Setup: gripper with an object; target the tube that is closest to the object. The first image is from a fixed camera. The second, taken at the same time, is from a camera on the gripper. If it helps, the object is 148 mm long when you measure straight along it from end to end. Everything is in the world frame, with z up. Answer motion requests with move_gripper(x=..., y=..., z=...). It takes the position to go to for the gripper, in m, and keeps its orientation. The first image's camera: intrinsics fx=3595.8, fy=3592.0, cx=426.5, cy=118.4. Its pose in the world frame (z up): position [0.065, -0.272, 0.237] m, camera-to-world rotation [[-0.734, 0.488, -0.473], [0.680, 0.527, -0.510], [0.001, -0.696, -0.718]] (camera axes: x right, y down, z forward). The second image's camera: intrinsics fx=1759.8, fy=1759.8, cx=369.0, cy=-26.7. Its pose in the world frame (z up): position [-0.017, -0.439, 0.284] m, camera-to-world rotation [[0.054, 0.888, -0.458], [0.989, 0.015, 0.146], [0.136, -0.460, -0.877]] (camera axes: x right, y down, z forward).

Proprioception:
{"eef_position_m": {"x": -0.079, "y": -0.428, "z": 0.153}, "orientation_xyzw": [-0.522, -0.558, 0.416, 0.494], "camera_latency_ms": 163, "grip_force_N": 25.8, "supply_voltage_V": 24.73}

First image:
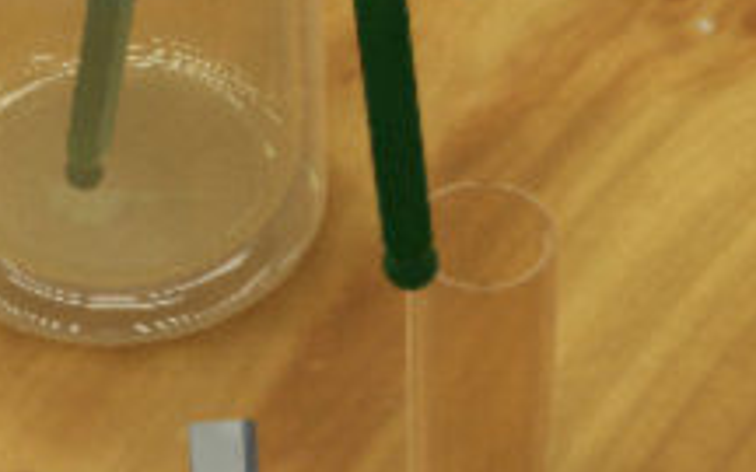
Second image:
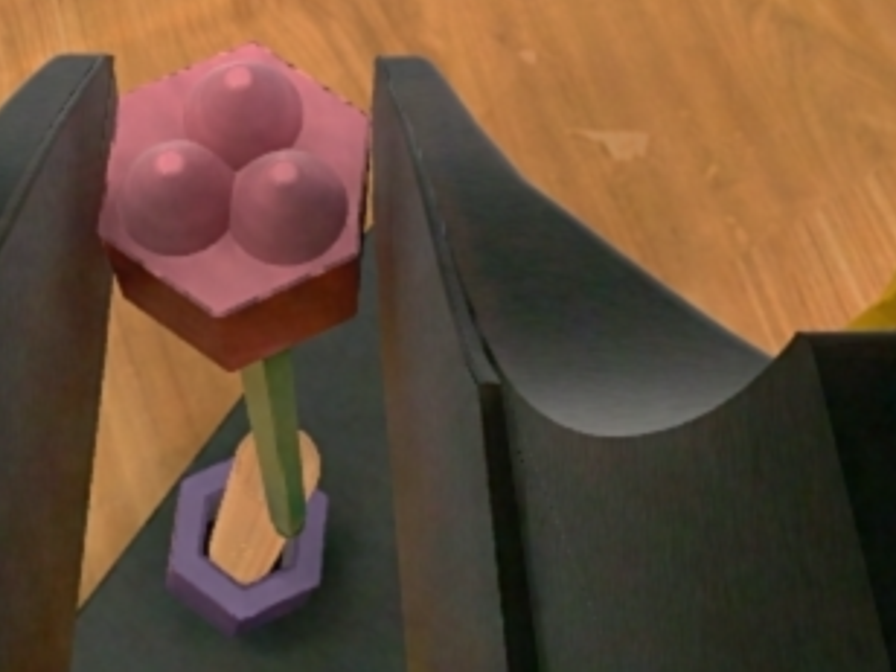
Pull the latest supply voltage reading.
24.73 V
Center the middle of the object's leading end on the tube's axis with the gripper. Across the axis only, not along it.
move_gripper(x=-0.088, y=-0.429, z=0.153)
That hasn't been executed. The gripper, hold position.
move_gripper(x=-0.079, y=-0.428, z=0.153)
